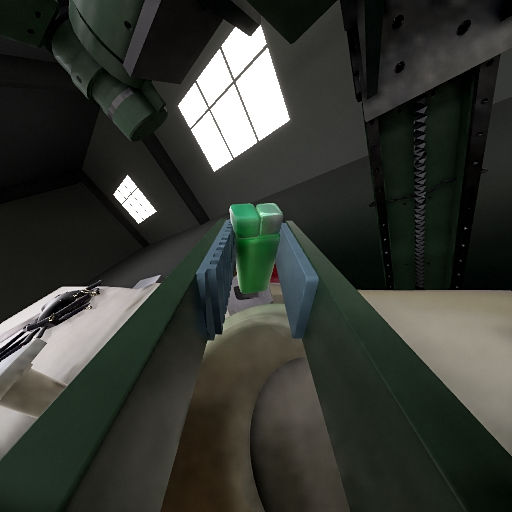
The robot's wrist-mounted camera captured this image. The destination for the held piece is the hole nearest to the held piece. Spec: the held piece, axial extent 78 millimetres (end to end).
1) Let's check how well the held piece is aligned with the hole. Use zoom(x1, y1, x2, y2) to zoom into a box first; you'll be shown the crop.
zoom(200, 200, 330, 330)
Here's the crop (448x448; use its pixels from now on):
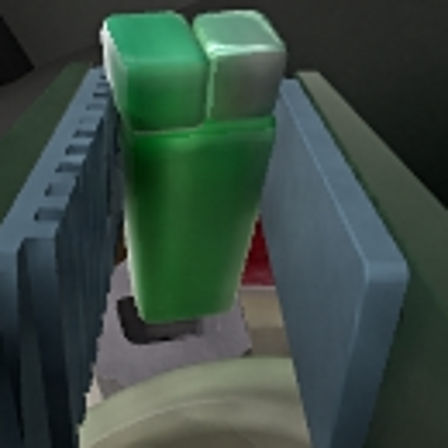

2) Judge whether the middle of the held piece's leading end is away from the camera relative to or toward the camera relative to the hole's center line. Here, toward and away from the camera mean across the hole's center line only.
toward

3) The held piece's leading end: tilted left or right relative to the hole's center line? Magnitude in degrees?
1 degree left

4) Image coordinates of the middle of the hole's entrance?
[167, 315]

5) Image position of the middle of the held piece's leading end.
[182, 302]

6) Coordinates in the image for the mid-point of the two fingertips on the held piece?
[191, 148]

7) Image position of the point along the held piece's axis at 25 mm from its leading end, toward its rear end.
[187, 250]

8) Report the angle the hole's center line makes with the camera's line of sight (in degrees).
21

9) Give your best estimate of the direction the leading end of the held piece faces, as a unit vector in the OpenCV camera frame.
[-0.06, 0.56, 0.83]

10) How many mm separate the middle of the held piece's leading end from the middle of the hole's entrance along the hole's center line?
15 mm

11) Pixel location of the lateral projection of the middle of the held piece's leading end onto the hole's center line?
[167, 291]
